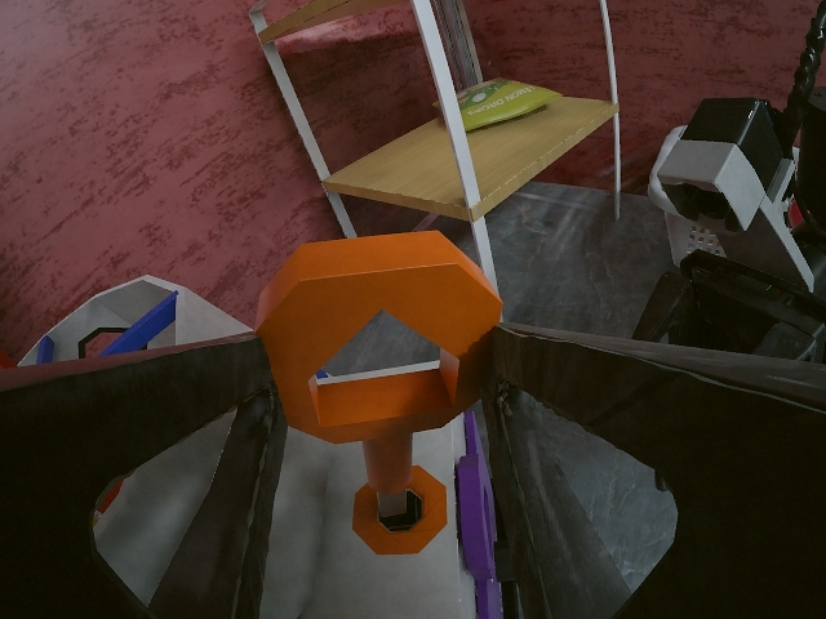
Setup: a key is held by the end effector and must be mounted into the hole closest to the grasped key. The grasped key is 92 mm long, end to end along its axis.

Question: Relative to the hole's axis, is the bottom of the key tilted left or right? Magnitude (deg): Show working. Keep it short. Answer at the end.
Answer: Bottom at (391, 507)
50 mm back along its center line: (384, 416)
If it were straight, that would be at (327, 432)
The difference has a component of 53.5 px right
At about 4.11 px/mm, that's 53.5 / 4.11 = 13.0 mm
Its top leans asin(13.0 / 50) = 15° that way, so its bottom points left
So: 15 degrees left

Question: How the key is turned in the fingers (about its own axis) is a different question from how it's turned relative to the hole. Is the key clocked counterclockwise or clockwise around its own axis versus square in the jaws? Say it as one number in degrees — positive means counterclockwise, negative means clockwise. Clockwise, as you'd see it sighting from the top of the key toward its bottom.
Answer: +9

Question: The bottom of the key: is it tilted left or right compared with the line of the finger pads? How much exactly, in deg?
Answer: 1 degree right

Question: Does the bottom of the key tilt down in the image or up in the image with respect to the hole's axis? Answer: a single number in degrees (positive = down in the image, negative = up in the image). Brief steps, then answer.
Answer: Bottom at (391, 507)
50 mm back along its center line: (384, 416)
If it were straight, that would be at (327, 432)
The difference has a component of 14.5 px up in the image
At about 3.7 px/mm, that's 14.5 / 3.7 = 3.9 mm
Its top leans asin(3.9 / 50) = 4° that way, so its bottom points down in the image
So: +4
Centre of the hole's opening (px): (398, 509)
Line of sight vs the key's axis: 25 degrees
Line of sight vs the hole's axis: 26 degrees
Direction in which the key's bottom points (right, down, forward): [-0.01, 0.80, 0.60]
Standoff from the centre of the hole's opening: 2.4 mm
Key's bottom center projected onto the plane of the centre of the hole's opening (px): (394, 510)
